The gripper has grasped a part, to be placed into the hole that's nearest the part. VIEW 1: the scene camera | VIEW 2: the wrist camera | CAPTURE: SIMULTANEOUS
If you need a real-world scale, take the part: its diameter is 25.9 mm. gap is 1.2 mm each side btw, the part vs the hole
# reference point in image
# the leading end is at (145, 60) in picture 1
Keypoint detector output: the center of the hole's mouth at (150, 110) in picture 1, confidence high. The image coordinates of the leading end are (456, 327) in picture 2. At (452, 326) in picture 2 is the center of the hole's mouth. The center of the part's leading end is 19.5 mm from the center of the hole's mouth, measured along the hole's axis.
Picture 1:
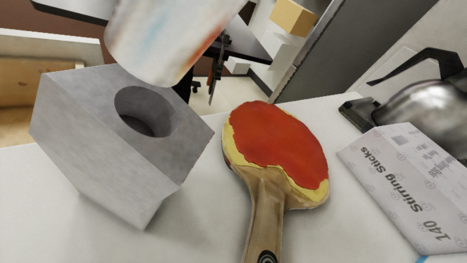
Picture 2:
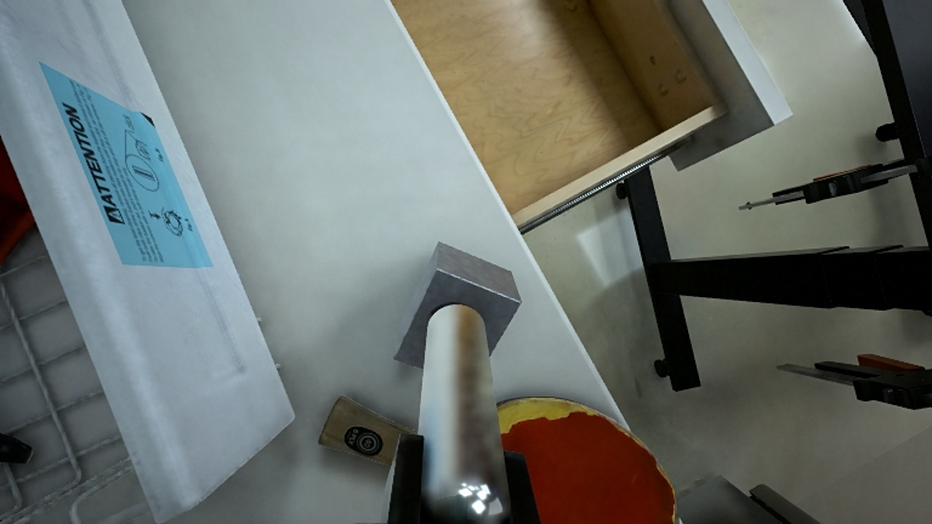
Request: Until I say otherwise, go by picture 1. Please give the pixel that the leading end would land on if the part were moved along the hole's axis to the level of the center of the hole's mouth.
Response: (124, 94)
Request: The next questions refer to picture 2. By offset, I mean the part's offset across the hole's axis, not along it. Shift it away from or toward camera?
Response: Away
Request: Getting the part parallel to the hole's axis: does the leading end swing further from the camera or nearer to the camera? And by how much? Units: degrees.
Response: further, 1°
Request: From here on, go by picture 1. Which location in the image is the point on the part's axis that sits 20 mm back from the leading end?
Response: (175, 14)
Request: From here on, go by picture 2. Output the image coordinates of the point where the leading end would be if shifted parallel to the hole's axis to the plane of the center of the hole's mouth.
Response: (455, 306)
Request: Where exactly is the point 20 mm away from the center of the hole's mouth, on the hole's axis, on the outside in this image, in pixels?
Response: (453, 350)
